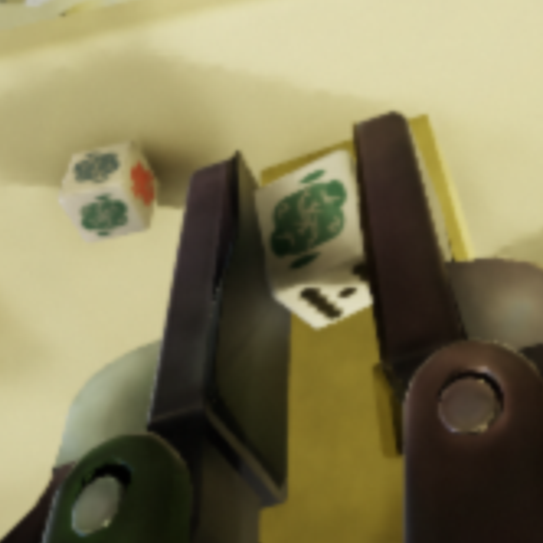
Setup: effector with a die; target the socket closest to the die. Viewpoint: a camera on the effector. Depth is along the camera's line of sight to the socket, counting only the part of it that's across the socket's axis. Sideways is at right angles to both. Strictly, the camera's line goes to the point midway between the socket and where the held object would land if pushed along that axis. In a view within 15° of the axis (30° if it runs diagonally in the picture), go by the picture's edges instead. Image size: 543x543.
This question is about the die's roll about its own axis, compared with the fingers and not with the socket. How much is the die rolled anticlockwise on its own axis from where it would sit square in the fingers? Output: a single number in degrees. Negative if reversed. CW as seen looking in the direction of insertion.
9

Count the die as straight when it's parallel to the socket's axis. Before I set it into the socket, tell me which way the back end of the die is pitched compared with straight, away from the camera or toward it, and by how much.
Toward the camera by 18°

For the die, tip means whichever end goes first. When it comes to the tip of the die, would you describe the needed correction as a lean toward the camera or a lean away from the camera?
Toward

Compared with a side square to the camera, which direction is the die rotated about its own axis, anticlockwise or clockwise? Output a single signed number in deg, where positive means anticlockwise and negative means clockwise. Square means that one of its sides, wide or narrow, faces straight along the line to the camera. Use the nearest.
-22

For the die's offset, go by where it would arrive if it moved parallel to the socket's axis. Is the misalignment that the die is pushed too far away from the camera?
Yes

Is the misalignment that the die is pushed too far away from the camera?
Yes

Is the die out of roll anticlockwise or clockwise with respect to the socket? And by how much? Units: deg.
Anticlockwise, 7°

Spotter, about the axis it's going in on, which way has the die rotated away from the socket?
Counterclockwise

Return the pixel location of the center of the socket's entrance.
(424, 396)

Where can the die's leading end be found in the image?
(348, 258)

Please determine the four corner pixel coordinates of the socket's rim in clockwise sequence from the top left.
(370, 364), (461, 337), (485, 432), (382, 460)

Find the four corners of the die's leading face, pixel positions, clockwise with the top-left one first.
(286, 234), (379, 190), (417, 286), (315, 333)

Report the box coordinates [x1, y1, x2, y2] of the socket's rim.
[370, 337, 485, 460]

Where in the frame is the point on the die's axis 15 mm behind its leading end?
(312, 220)

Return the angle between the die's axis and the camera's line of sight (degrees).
27°

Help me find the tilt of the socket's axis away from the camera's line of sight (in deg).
33°

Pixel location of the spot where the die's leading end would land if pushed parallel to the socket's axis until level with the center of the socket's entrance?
(414, 376)

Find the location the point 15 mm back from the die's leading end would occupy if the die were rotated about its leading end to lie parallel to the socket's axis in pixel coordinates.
(310, 190)

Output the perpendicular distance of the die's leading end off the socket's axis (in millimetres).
4 mm
